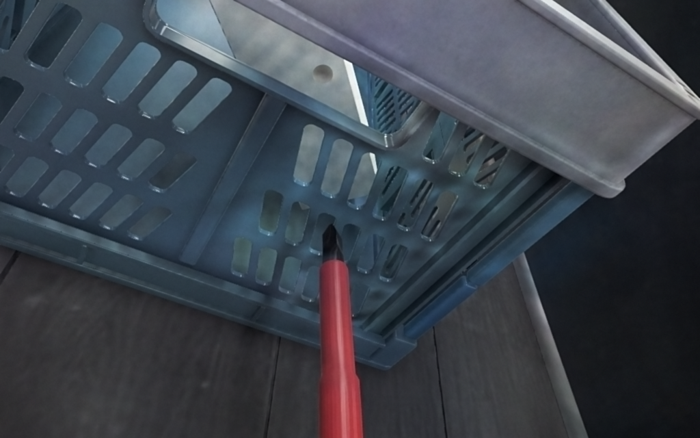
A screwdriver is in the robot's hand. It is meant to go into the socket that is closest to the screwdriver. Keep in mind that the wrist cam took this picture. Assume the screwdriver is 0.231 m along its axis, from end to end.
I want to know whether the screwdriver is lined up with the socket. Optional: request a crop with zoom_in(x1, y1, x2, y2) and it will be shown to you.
zoom_in(180, 0, 540, 360)
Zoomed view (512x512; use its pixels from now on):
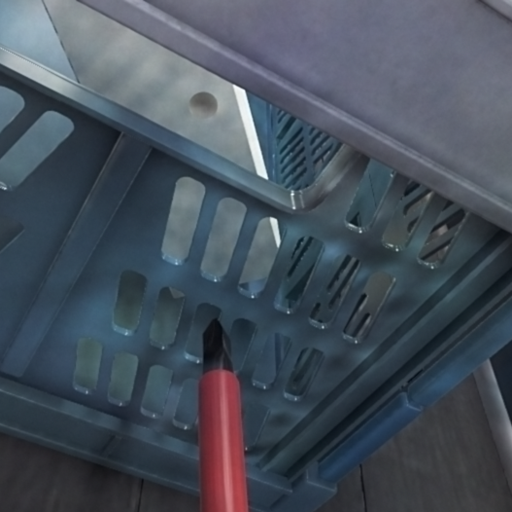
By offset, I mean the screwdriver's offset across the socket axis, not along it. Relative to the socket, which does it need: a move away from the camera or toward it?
away
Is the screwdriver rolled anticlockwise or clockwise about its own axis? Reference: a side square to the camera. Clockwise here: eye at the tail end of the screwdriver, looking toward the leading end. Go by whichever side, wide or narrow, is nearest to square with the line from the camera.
anticlockwise
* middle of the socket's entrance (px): (203,105)
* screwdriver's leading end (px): (215,319)
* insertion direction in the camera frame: [-0.07, -0.72, 0.69]
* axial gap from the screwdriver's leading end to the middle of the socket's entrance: 84.4 mm
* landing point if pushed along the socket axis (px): (202,98)
